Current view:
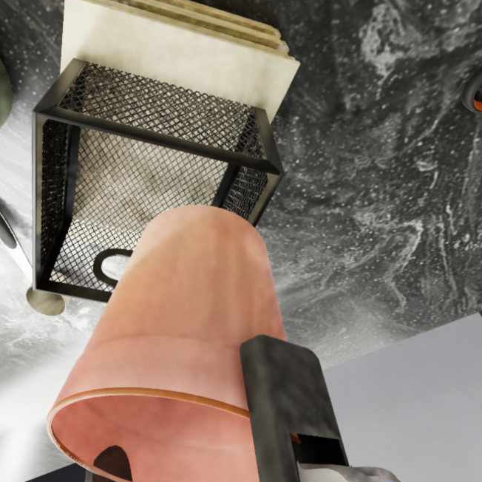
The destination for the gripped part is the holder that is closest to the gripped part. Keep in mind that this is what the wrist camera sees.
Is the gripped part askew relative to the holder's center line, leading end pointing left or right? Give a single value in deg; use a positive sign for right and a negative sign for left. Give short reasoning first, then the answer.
Leading end at [202, 251]
50 mm back along its center line: [188, 352]
If it were straight, that would be at [203, 357]
The difference has a component of 15.5 px left
At about 2.87 px/mm, that's 15.5 / 2.87 = 5.4 mm
Its tail end leans asin(5.4 / 50) = 6° that way, so its leading end points right
=> +6

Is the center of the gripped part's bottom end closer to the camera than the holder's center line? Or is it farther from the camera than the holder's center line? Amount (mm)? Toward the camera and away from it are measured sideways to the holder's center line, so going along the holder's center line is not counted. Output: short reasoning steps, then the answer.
Leading end at [202, 251], holder at [137, 241]
Gap along the axis ≈ 5.9 mm
Pushed straight in, it lands at [202, 242]
Its miss has a component of 4.4 px closer to the camera
Scale that way ≈ 1.49 px/mm
Offset = 4.4 / 1.49 = 3.0 mm
=> 3.0 mm closer

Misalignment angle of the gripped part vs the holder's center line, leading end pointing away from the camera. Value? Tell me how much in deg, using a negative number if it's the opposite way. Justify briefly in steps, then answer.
If it were straight, the gripped part would be seen about 47° from end-on
It's seen about 45° from end-on
Its tail end leans 47 - 45 = 2° closer to the camera, so its leading end points farther from the camera
=> +2
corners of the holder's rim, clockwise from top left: [36, 115], [280, 174], [200, 320], [35, 289]
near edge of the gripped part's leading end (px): [210, 203]
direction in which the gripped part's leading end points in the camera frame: [0.16, -0.61, 0.78]
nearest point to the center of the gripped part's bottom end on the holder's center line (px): [135, 250]
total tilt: 7 deg
